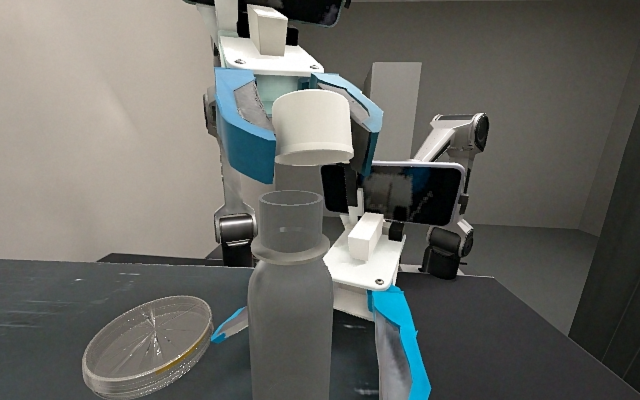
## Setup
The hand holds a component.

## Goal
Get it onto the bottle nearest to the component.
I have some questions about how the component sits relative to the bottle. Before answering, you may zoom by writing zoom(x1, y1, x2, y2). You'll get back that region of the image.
zoom(220, 90, 390, 260)
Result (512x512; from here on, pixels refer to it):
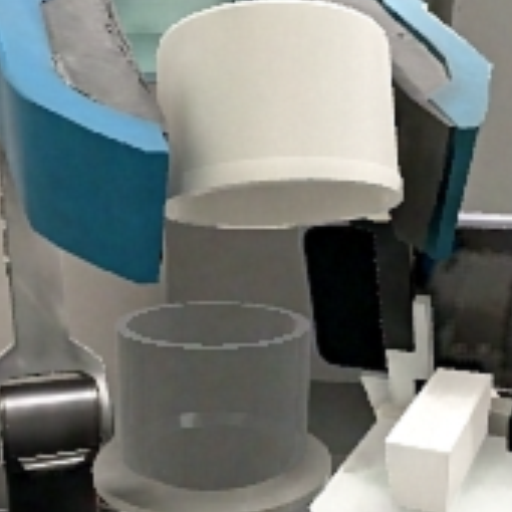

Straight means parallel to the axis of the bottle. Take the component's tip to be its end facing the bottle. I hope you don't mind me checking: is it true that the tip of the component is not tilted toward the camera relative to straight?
No

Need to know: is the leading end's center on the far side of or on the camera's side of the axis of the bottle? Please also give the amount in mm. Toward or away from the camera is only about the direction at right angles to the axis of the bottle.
Unclear from this view: somewhere between 9.0 mm to the camera's side and 1.0 mm to the far side. I'd look again from closer, or from another side.

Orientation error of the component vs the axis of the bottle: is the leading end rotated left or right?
Right
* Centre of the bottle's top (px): (214, 322)
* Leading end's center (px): (281, 207)
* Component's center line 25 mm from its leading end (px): (273, 63)
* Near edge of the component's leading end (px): (286, 179)
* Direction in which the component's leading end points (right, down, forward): [0.05, 1.00, -0.01]
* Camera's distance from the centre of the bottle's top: 12.7 cm
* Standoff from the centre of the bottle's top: 20.9 mm
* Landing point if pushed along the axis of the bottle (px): (278, 325)
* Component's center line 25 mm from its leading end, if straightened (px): (284, 52)
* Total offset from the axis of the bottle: 11.8 mm
